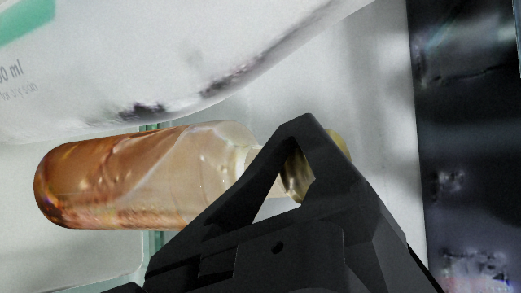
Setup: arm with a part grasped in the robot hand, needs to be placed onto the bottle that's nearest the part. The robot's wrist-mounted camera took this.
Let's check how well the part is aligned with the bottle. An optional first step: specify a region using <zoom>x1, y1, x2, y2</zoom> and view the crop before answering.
<zoom>230, 100, 340, 210</zoom>
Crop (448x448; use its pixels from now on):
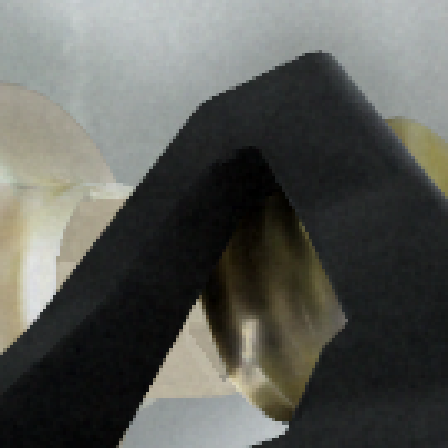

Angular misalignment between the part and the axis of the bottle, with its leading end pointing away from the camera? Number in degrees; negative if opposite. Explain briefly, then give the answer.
Leading end at (271,287)
10 mm back along its center line: (364,266)
If it were straight, that would be at (366,279)
The difference has a component of 0.6 px toward the camera
At about 4.91 px/mm, that's 0.6 / 4.91 = 0.1 mm
Its rear end leans asin(0.1 / 10) = 1° that way, so its leading end points away from the camera
=> 1

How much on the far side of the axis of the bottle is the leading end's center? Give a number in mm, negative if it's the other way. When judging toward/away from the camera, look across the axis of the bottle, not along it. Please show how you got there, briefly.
Leading end at (271,287), bottle at (232,288)
Gap along the axis ≈ 3.9 mm
Pushed straight on, it lands at (236,289)
Its miss has a component of 3.1 px away from the camera
Scale that way ≈ 5.32 px/mm
Offset = 3.1 / 5.32 = 0.6 mm
=> 0.6

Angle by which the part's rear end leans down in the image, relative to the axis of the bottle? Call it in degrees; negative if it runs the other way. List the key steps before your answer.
Leading end at (271,287)
10 mm back along its center line: (364,266)
If it were straight, that would be at (366,279)
The difference has a component of 14.0 px up in the image
At about 10.91 px/mm, that's 14.0 / 10.91 = 1.3 mm
Its rear end leans asin(1.3 / 10) = 7° that way, so its leading end points down in the image
=> -7

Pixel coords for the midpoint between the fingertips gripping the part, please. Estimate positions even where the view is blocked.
(342,184)

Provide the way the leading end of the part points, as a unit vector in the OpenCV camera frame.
[-0.80, 0.22, 0.55]

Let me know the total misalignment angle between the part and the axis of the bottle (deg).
7 degrees

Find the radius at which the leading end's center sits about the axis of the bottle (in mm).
0.6 mm
